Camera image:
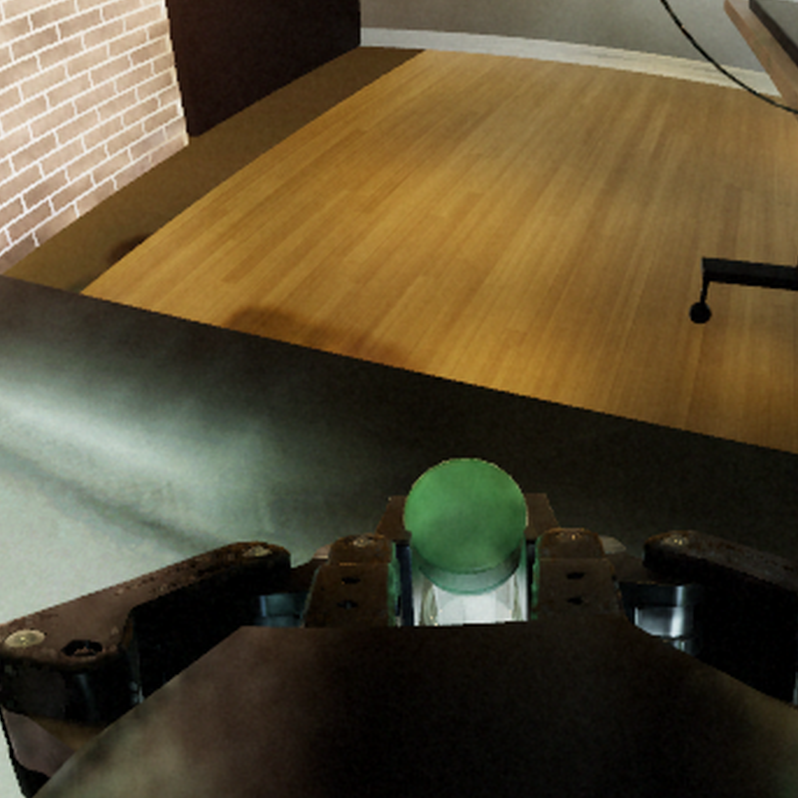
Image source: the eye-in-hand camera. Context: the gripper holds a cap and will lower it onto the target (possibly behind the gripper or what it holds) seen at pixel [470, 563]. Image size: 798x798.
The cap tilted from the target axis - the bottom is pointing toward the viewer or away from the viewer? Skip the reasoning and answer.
away

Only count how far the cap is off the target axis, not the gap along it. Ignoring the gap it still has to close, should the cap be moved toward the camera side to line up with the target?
Yes

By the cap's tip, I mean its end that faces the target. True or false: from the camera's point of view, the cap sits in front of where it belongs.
False
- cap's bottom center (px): (468, 544)
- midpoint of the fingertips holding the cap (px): (469, 535)
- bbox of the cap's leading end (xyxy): [414, 494, 522, 597]
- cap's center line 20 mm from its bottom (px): (465, 517)
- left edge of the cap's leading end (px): (414, 547)
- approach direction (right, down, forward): [-0.01, 0.77, 0.64]
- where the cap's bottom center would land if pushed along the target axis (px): (469, 558)
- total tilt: 20°
